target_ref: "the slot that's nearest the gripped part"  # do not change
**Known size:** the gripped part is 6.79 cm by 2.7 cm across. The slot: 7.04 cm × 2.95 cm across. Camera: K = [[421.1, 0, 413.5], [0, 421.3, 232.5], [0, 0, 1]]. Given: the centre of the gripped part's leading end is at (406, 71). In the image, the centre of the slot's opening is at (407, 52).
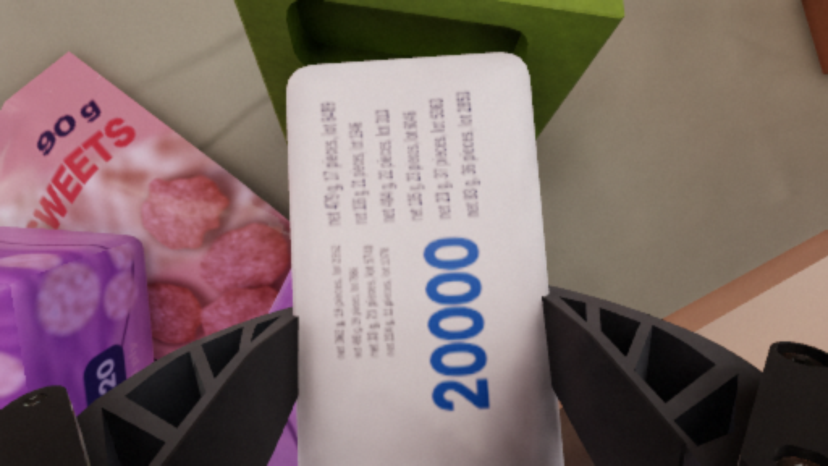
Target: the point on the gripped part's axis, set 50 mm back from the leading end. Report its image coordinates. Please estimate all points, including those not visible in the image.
(417, 240)
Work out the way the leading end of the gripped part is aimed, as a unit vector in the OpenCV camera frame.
[-0.06, -0.99, 0.09]
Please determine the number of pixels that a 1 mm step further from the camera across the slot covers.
2.4
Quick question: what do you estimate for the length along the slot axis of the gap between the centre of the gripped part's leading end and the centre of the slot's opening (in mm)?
8.4 mm
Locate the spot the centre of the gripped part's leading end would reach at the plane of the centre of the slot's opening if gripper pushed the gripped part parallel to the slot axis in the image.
(409, 48)
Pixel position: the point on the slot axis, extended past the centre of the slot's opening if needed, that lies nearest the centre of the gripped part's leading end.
(404, 74)
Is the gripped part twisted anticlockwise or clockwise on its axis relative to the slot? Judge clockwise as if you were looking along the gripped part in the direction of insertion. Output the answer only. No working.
anticlockwise
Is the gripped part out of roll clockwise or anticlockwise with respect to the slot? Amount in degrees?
anticlockwise, 7°
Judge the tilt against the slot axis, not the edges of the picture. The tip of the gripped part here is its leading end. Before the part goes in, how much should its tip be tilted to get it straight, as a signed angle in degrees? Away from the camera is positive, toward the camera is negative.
+13°
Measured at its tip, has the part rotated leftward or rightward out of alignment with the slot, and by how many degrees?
Leftward, 9°
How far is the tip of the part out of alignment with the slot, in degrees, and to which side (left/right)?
9 degrees, left
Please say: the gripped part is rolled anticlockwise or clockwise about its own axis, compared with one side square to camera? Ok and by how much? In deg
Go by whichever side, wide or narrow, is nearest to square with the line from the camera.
0°
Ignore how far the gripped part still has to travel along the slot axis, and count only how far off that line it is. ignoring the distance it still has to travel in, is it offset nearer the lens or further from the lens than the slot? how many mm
nearer the lens, 1.7 mm
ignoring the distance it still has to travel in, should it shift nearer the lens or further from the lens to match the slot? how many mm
further from the lens, 1.7 mm
